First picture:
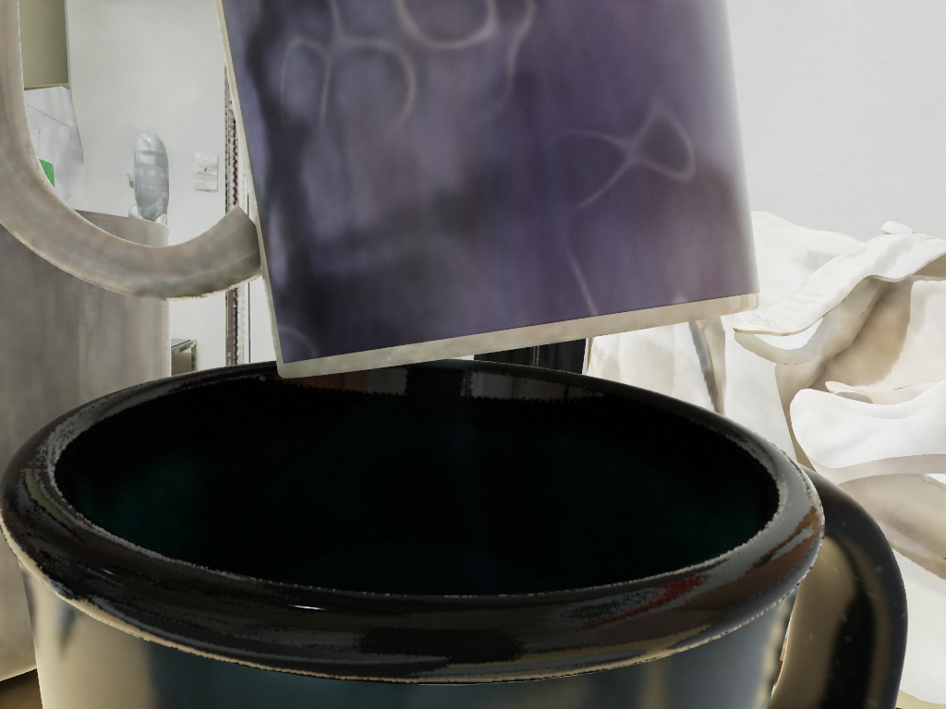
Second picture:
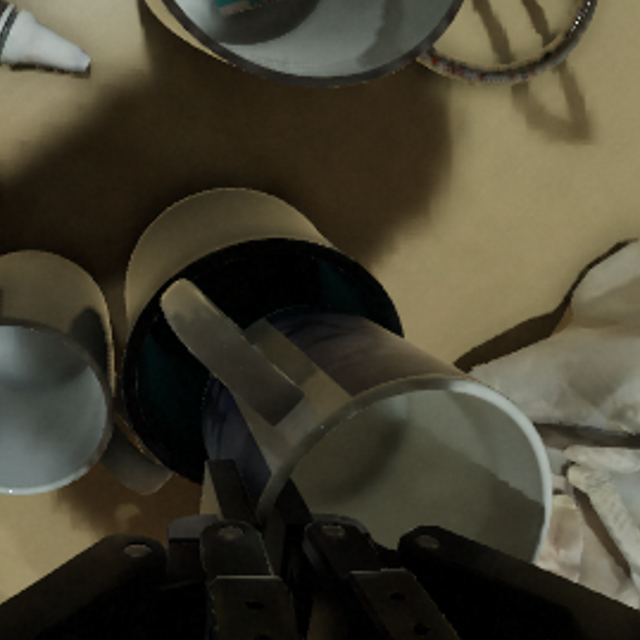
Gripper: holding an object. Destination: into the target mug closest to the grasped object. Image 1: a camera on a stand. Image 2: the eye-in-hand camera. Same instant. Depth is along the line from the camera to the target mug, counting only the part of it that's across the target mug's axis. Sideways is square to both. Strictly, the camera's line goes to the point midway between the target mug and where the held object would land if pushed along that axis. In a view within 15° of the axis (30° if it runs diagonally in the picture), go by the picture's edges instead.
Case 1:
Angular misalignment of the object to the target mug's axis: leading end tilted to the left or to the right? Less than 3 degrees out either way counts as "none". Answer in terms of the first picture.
Right

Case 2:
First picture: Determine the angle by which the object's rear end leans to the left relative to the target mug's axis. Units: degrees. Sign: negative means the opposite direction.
12
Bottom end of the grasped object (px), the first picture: [510, 342]
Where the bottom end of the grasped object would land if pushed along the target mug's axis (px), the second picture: [300, 396]

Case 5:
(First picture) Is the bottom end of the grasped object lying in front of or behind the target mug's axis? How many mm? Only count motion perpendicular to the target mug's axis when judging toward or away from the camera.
Behind, 7.9 mm

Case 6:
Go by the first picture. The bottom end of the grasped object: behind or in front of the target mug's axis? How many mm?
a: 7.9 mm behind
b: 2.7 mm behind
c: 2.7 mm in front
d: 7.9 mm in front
a
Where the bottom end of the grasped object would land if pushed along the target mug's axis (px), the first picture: [506, 403]
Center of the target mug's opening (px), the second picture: [269, 381]
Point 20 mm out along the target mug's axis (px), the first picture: [446, 283]
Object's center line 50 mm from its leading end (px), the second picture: [354, 468]

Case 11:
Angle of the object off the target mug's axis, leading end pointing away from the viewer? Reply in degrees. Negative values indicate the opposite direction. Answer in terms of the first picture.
-6

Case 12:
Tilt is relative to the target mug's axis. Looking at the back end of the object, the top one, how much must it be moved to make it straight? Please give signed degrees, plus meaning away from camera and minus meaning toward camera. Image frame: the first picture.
-6°
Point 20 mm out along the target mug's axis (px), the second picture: [282, 411]
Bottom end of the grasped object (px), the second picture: [307, 411]
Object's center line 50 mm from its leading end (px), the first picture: [466, 45]
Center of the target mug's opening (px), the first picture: [440, 411]
